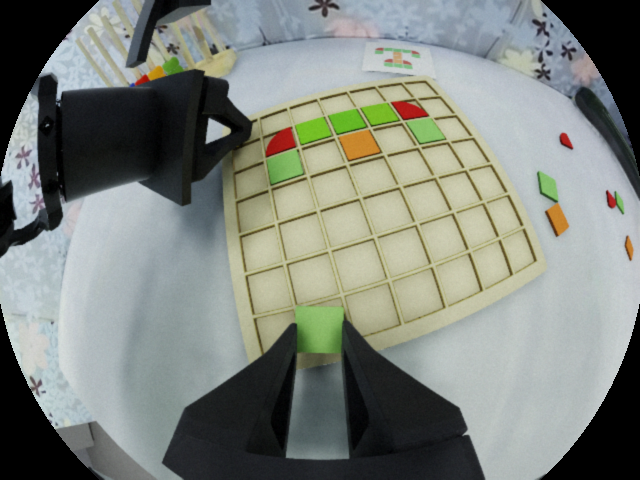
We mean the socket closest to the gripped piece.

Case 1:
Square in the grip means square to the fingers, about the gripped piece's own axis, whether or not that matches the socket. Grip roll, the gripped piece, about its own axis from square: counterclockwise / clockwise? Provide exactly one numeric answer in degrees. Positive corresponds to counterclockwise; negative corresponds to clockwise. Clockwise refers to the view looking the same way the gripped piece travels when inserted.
+0.3

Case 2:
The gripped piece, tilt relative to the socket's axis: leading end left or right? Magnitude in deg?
Unclear from this view: somewhere between 29.0° left and 6.0° right. I'd look again from closer, or from another side.

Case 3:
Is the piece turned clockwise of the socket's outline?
Yes.

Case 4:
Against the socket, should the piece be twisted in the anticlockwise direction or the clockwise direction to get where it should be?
anticlockwise

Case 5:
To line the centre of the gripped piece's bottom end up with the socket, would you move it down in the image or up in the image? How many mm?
2 mm up

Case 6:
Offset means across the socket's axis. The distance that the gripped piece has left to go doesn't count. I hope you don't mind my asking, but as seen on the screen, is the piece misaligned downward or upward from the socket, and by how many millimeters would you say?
Downward, 2 mm

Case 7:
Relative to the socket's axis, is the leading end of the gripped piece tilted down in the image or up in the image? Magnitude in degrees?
Can't tell exactly from this view: somewhere between 9.0° up and 27.0° down. I'd look again from closer, or from another side.
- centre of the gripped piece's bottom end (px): (319, 329)
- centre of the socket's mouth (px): (324, 324)
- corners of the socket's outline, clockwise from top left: (297, 308), (340, 297), (352, 339), (307, 350)
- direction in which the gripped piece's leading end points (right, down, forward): [0.06, 0.23, 0.97]

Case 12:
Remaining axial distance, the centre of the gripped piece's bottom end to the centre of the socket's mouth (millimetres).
Can't tell exactly when looking along the axis: probably 9 to 24 mm. A side view would settle it.
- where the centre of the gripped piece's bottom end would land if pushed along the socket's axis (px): (322, 327)
